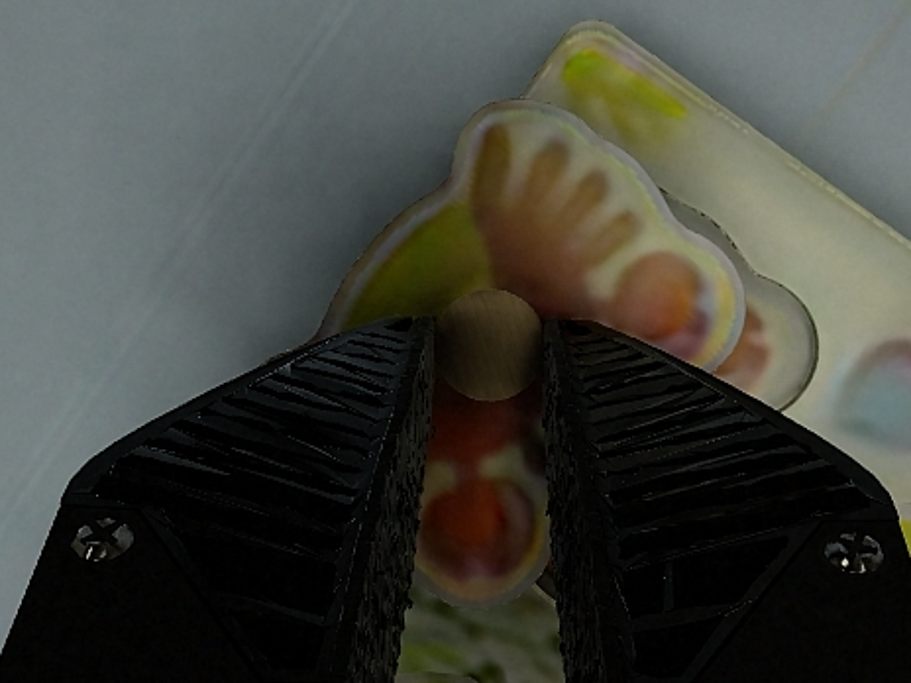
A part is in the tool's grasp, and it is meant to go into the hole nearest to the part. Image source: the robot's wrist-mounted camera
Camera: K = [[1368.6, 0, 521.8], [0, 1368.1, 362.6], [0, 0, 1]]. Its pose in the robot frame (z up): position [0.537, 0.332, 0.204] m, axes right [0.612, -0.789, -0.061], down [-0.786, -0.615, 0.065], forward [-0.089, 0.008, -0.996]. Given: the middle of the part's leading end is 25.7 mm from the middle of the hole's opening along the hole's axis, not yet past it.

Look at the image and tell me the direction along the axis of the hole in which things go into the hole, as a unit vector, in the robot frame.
[0.00, 0.00, -1.00]
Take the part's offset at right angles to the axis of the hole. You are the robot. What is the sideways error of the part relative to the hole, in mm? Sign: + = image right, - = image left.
-13.2 mm
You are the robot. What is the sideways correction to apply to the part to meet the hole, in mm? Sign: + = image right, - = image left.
+13.2 mm
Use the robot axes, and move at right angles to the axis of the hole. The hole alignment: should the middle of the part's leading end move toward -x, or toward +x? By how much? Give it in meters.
+x, 0.0017 m
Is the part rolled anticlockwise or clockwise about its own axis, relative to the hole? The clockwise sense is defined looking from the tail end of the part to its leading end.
clockwise
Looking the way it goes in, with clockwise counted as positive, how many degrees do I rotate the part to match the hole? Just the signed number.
-3
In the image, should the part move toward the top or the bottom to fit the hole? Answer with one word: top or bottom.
bottom
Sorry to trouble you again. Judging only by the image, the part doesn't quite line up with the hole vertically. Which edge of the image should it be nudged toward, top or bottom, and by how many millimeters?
Bottom, 8.1 mm
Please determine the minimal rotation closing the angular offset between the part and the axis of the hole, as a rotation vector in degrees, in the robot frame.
[-4, -3, 0]
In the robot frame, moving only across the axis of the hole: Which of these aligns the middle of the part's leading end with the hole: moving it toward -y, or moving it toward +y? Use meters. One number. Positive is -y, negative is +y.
0.0154
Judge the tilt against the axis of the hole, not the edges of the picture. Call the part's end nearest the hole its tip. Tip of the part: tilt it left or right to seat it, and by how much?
Right by 5°
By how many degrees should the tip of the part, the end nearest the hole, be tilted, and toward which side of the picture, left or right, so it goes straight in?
5° to the right
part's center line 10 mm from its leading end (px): [498, 362]
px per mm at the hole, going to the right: 6.9
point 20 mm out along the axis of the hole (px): [602, 416]
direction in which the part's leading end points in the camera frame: [-0.03, -0.08, 1.00]
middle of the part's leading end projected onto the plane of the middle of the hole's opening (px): [512, 345]
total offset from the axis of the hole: 0.0155 m
